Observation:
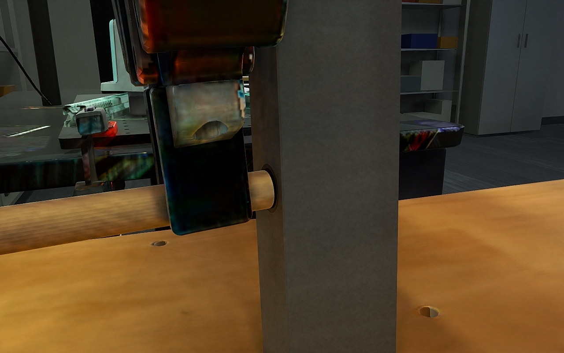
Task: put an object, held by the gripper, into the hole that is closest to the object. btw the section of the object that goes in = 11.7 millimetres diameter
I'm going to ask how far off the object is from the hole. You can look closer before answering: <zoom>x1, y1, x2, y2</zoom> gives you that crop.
<zoom>220, 120, 320, 220</zoom>
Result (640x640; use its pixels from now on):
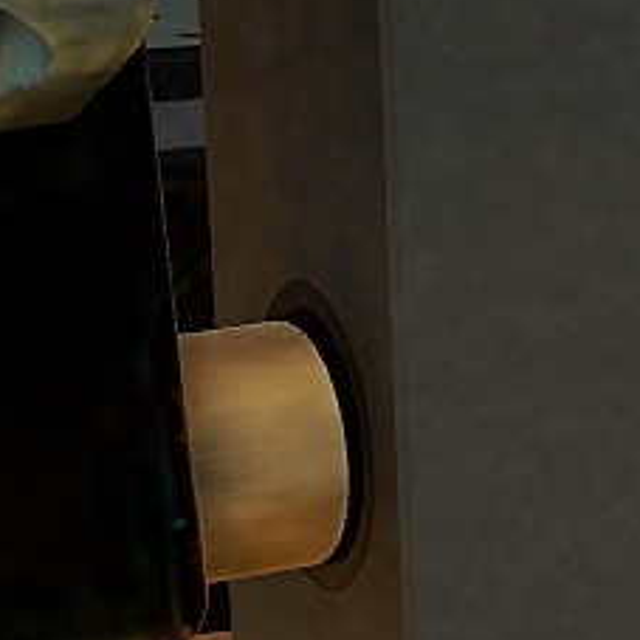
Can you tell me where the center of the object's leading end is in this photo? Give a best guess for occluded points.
(309, 440)
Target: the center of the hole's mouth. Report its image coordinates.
(313, 436)
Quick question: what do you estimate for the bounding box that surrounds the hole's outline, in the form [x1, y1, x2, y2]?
[266, 306, 363, 565]
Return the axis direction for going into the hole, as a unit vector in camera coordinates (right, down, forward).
[0.92, -0.12, 0.38]
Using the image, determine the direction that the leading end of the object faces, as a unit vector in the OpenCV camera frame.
[0.92, -0.14, 0.36]
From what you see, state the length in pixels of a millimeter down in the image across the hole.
20.1
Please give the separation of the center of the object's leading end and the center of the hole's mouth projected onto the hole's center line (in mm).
2.6
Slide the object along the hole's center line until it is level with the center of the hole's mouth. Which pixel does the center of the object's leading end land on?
(359, 434)
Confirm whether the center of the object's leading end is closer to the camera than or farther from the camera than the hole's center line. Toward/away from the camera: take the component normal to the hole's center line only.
Closer
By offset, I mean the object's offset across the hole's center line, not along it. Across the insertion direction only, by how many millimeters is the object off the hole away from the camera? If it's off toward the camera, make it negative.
-6.3 mm
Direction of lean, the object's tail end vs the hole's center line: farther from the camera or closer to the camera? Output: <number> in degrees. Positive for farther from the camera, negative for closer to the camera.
2
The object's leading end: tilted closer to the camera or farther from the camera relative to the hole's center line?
Closer
